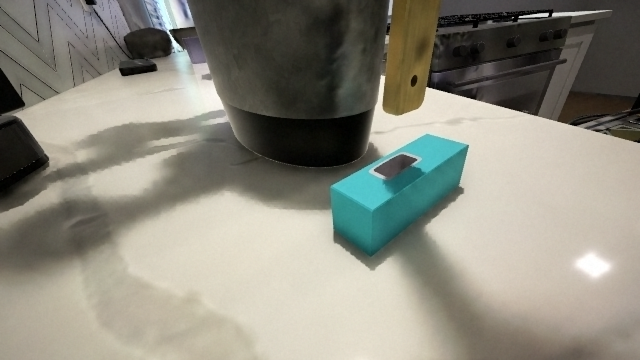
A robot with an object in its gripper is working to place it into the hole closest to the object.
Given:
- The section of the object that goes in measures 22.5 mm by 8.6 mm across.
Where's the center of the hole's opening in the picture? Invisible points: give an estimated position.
(395, 164)
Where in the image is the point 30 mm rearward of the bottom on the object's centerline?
(411, 38)
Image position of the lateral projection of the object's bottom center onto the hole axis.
(399, 110)
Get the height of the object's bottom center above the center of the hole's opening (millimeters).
29.2 mm
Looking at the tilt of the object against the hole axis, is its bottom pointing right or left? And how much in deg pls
left, 3 degrees
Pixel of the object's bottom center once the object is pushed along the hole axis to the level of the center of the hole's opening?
(397, 166)
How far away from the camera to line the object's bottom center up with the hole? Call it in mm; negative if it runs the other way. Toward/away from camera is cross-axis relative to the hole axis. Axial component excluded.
+1.3
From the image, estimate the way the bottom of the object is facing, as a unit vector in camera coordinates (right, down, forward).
[0.04, 0.85, 0.52]
